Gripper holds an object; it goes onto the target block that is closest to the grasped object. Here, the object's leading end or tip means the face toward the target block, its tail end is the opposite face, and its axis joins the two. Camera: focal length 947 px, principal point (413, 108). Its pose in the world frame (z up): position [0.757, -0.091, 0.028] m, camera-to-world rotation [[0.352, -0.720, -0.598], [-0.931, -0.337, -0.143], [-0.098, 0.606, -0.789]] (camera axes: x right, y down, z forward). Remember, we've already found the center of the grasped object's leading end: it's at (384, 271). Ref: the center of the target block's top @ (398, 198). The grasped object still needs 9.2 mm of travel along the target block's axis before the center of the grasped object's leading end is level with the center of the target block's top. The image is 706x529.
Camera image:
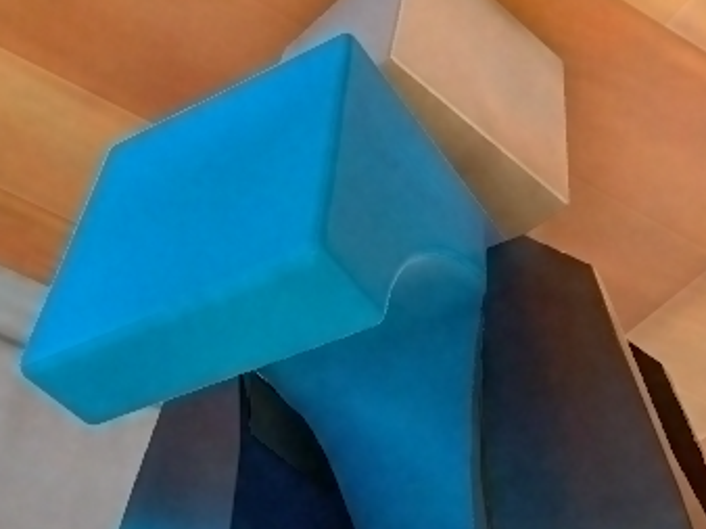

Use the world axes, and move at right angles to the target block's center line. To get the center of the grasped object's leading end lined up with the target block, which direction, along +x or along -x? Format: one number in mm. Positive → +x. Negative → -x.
3
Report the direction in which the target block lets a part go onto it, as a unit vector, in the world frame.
[0.00, 0.00, -1.00]
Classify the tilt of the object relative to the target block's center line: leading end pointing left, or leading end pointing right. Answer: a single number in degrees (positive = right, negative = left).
-3
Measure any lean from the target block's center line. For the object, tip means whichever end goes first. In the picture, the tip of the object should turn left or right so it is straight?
right
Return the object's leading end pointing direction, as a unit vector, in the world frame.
[-0.01, 0.06, -1.00]
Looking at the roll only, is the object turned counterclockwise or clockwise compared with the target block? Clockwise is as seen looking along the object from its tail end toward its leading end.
clockwise
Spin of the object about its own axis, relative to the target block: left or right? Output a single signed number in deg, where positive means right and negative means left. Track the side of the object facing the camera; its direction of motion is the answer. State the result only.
16
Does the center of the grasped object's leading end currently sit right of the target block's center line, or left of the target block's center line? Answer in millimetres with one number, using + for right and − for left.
0
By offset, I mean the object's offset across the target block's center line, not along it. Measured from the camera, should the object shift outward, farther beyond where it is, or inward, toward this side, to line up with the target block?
Inward
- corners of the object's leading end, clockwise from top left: (108, 142), (350, 24), (611, 377), (407, 439)
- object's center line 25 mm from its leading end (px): (366, 473)
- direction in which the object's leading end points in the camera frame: [0.04, -0.62, 0.79]
